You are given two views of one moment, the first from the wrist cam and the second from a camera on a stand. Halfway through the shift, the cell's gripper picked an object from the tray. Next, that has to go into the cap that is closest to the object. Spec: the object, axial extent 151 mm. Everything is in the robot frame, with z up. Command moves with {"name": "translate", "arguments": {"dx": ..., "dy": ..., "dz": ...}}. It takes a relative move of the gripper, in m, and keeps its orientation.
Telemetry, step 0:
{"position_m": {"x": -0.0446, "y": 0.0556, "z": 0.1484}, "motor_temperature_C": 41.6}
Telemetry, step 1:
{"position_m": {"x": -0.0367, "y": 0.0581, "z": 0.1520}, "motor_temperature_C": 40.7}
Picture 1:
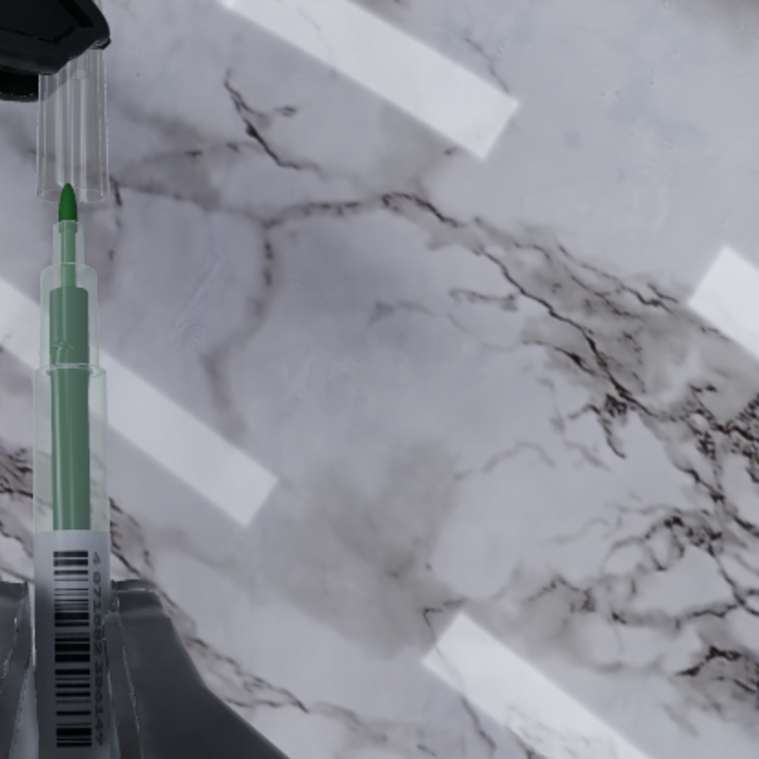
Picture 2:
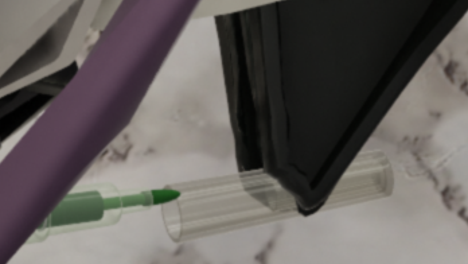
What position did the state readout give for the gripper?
{"x": -0.0367, "y": 0.0581, "z": 0.1520}
